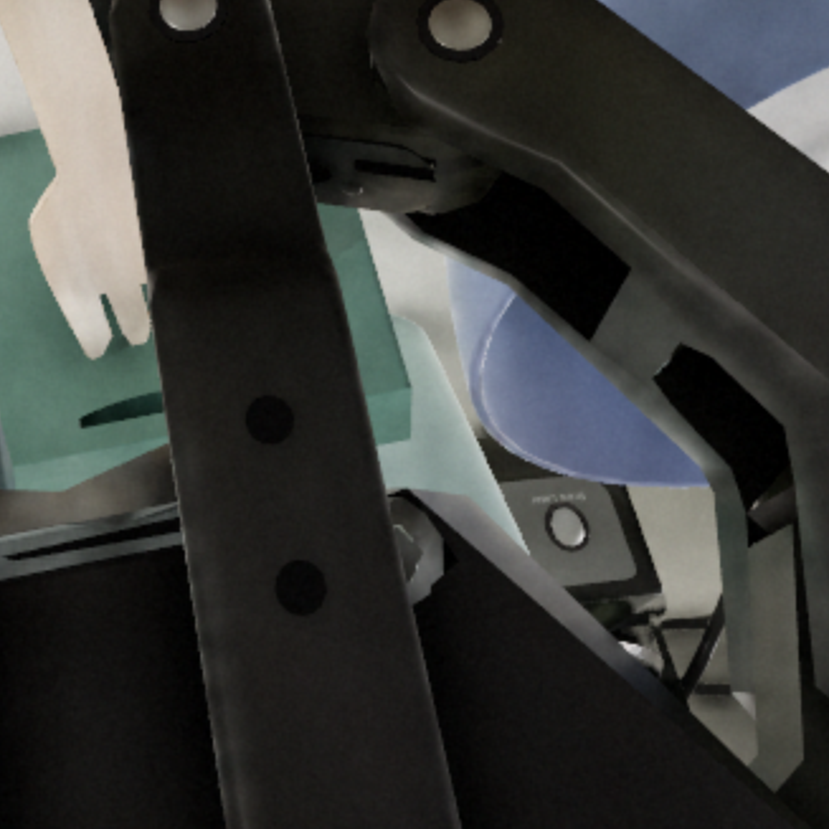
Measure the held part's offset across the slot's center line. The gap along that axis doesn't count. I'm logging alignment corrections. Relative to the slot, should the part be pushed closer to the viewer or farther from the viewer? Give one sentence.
It should be pushed closer to the viewer.
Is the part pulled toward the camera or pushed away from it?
pushed
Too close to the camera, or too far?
Too far.
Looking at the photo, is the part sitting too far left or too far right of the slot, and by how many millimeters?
Too far right, 3.2 mm
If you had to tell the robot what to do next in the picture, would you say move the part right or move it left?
I'd say move it left.
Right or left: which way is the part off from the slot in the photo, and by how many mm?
Right, 3.2 mm
